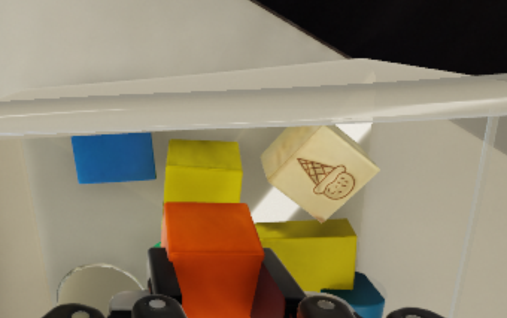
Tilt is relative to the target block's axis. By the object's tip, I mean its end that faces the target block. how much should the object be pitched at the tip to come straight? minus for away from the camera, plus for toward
-8°
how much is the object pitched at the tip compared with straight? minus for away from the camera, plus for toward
+8°
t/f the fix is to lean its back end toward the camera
true
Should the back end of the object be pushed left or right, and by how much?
Left, 9°
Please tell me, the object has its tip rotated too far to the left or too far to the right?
Too far to the left.
